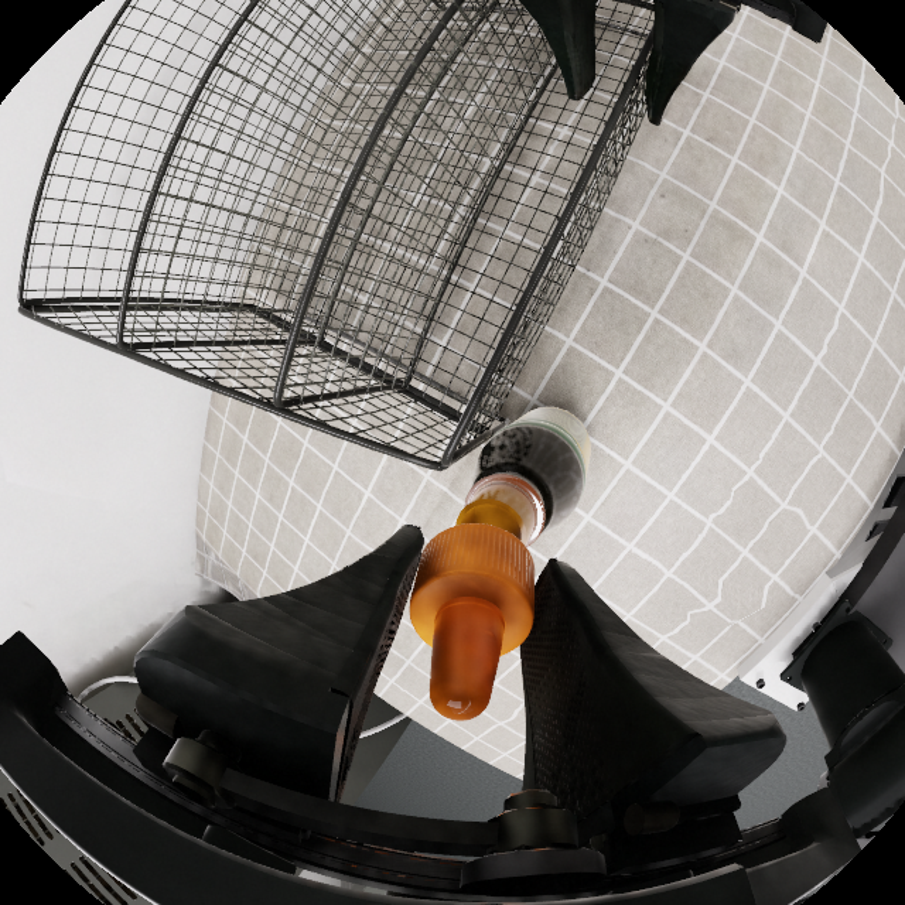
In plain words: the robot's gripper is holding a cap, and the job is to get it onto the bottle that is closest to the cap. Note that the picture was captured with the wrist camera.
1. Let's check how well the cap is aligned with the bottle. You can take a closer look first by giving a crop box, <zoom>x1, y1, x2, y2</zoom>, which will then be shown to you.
<zoom>320, 430, 650, 760</zoom>
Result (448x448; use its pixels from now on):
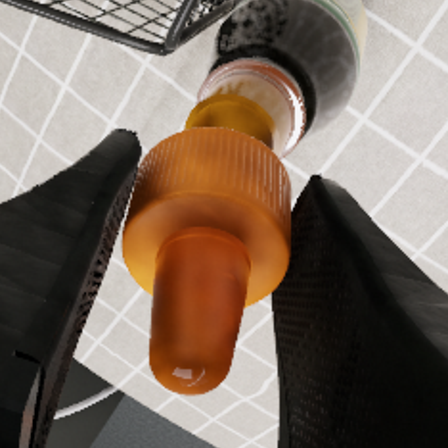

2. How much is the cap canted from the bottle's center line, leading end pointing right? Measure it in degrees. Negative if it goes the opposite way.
-14

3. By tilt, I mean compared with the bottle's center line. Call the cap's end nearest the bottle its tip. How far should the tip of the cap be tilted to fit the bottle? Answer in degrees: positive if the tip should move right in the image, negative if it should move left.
+14°

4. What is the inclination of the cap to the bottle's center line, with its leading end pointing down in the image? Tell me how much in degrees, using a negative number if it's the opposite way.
-6

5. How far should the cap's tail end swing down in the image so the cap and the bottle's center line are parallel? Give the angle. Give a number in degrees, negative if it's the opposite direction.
-6

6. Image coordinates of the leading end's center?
[212, 194]

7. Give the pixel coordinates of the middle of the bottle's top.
[230, 141]

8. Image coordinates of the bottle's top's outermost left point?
[182, 134]

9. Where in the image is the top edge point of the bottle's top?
[232, 93]

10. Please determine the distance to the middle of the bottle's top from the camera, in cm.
13.3 cm

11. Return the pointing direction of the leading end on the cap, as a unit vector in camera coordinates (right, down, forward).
[0.13, -0.32, 0.94]

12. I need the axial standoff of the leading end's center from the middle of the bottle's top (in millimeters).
27 mm

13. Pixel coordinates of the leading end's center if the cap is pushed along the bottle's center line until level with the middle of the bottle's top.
[246, 141]
